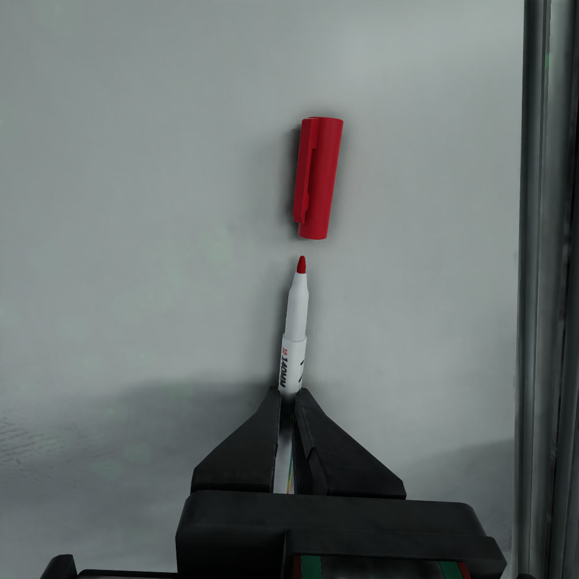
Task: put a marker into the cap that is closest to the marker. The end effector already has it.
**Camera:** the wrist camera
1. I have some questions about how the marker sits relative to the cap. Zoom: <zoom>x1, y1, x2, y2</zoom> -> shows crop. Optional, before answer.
<zoom>230, 230, 350, 350</zoom>
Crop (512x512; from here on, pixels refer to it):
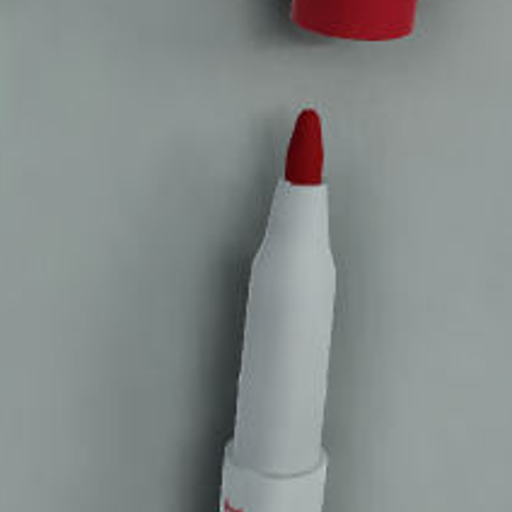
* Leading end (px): [309, 109]
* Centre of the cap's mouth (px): [352, 25]
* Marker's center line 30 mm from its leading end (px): [281, 406]
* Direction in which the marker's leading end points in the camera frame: [0.08, -0.93, -0.37]
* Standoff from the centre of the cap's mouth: 7.6 mm
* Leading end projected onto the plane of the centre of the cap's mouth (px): [317, 26]
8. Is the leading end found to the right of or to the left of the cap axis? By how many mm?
Left, 3.0 mm
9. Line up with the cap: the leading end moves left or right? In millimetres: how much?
Right, 3.0 mm
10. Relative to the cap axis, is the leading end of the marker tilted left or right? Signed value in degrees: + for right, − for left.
0
